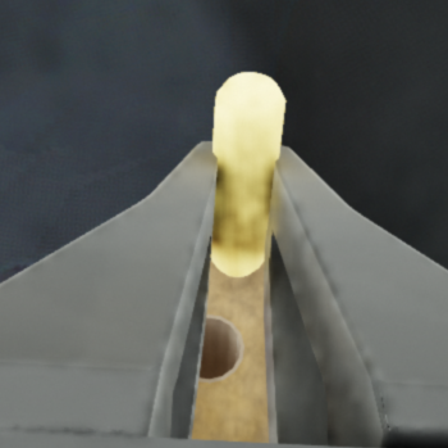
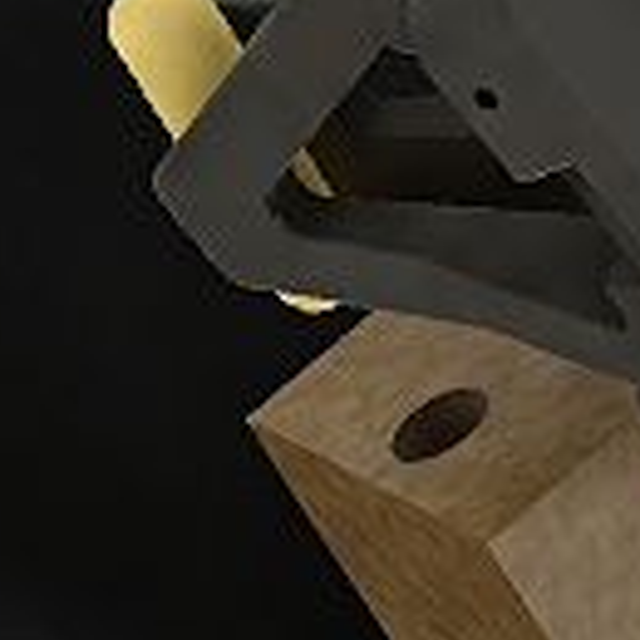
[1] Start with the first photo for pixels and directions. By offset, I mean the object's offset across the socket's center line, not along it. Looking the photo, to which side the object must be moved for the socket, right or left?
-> Left
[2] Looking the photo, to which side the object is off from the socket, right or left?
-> Right
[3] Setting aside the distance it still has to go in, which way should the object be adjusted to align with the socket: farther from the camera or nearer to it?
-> Nearer
